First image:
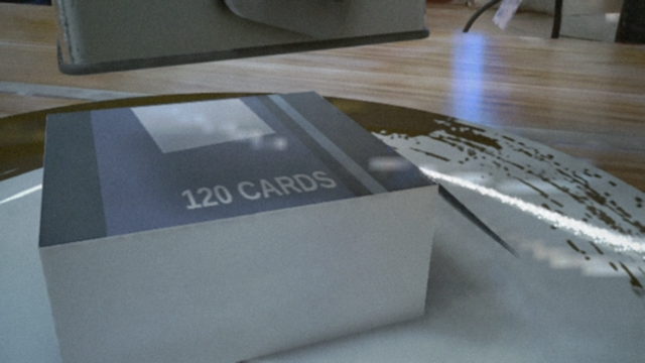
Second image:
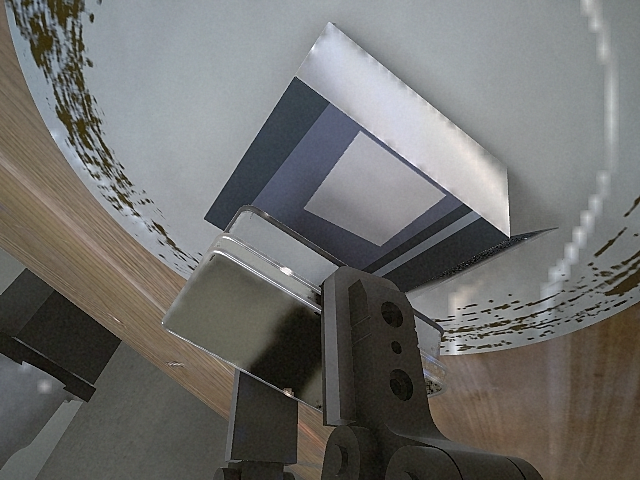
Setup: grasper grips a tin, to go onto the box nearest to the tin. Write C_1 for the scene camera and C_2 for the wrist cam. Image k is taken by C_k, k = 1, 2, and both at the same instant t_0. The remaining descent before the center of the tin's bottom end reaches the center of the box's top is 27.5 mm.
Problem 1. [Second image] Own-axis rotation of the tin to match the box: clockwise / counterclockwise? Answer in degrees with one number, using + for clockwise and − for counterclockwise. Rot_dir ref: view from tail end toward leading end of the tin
2
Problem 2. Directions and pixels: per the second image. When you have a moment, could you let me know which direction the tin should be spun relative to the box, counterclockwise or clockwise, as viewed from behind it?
Clockwise
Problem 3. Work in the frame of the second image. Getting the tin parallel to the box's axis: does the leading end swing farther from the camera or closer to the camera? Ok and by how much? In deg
Closer, 5 degrees
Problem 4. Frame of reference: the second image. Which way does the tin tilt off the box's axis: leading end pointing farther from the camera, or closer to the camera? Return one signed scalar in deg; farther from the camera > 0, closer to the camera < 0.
5
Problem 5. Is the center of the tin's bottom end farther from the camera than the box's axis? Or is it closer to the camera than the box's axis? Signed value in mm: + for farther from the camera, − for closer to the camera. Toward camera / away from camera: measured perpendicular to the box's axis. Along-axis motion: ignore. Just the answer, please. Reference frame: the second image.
8.9
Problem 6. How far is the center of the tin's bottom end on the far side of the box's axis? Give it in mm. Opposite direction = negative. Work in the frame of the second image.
8.9
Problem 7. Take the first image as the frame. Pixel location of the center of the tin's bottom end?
(235, 40)
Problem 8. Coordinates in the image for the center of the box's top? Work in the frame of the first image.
(221, 144)
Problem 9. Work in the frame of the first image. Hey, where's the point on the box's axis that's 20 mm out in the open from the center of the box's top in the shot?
(217, 65)
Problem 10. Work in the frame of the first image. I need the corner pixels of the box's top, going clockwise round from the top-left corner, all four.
(45, 113), (317, 90), (446, 183), (35, 248)
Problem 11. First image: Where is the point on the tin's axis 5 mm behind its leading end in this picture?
(233, 17)
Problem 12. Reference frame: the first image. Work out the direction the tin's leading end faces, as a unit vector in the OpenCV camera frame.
[0.04, 0.93, 0.37]
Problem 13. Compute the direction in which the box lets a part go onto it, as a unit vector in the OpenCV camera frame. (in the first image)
[-0.03, 0.91, 0.42]
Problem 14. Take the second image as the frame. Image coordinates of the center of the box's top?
(339, 228)
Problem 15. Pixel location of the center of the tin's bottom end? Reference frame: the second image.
(311, 303)
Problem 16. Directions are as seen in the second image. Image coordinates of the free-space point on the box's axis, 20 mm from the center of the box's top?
(324, 272)
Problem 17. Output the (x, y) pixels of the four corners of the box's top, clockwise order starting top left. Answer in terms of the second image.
(293, 73), (514, 240), (364, 316), (201, 219)
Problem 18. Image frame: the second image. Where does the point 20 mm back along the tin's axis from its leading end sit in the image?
(293, 356)
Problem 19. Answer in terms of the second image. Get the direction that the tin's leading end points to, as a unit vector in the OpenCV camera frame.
[0.25, -0.68, 0.69]
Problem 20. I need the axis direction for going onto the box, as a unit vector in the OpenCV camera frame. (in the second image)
[0.26, -0.73, 0.63]
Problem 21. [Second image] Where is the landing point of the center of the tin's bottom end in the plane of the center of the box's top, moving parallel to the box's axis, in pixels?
(331, 242)
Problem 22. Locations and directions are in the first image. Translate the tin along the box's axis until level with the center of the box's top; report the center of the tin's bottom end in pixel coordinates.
(239, 155)
